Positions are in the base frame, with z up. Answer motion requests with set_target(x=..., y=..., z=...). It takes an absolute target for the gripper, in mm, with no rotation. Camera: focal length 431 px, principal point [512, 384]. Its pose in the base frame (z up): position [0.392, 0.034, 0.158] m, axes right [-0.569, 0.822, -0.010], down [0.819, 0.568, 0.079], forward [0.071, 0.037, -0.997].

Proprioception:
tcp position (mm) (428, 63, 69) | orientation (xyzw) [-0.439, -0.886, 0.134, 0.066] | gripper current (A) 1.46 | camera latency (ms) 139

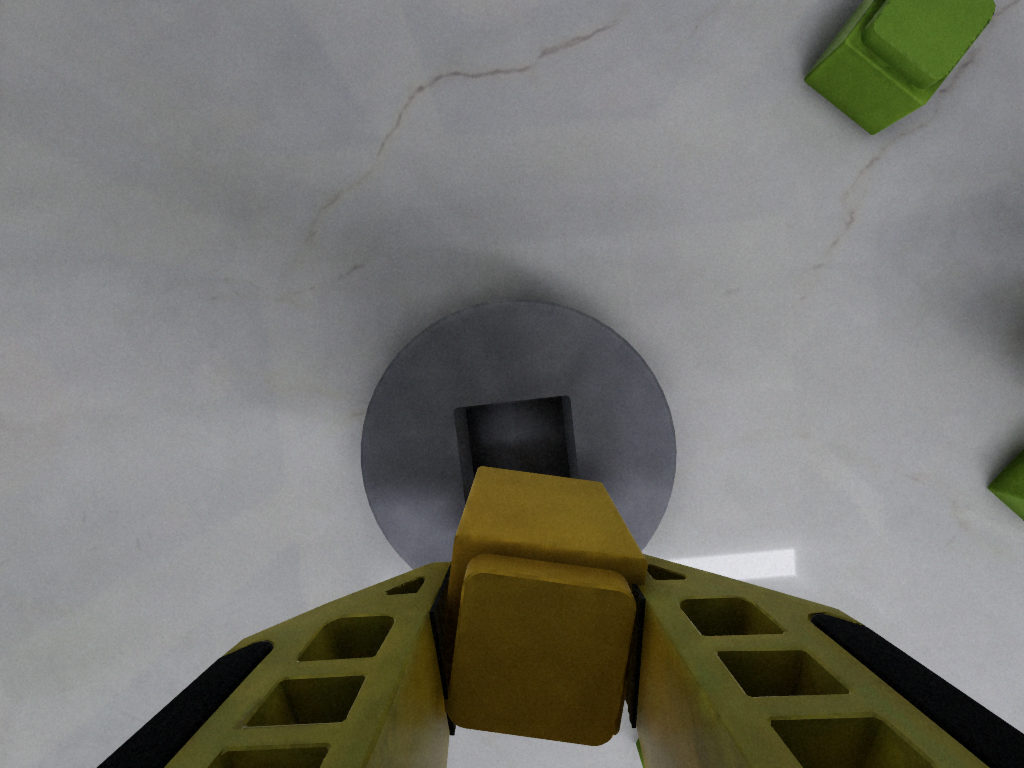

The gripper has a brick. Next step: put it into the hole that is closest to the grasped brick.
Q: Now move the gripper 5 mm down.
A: set_target(x=428, y=63, z=64)
